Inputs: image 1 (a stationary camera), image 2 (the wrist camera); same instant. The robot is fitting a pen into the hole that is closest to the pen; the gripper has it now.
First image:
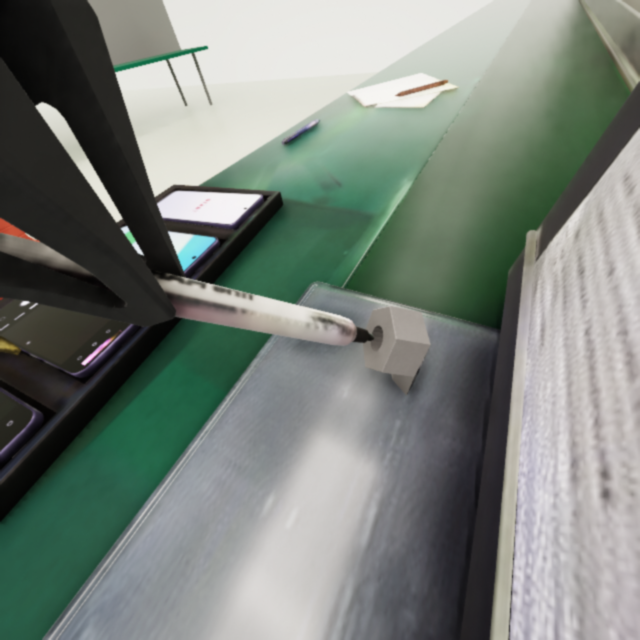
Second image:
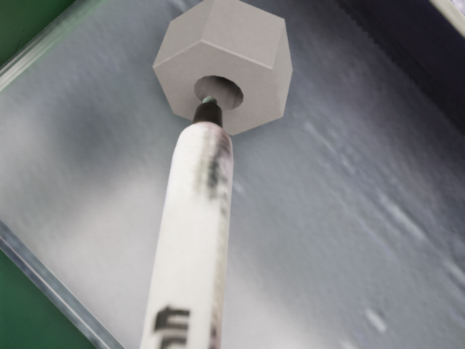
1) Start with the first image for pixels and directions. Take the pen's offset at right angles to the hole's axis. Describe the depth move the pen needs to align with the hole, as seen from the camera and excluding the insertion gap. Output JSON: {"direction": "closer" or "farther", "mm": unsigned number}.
{"direction": "closer", "mm": 3}
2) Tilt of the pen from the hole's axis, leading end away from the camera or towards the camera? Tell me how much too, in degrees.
13° away
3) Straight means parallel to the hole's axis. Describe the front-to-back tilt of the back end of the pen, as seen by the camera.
Leaning toward the camera
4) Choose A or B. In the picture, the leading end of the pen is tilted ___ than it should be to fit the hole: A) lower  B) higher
A
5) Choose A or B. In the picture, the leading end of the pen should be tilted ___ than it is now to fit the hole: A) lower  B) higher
B
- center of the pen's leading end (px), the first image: (373, 338)
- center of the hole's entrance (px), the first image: (376, 338)
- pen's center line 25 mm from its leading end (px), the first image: (337, 330)
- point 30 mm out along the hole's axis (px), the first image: (327, 330)
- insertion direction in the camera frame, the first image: [0.96, 0.17, 0.22]
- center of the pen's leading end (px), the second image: (210, 98)
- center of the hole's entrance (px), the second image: (218, 93)
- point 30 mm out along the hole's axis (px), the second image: (193, 177)
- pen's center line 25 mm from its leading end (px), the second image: (203, 158)
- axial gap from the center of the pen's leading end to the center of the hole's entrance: 1 mm
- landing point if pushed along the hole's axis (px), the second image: (211, 96)
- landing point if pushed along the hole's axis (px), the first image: (374, 338)
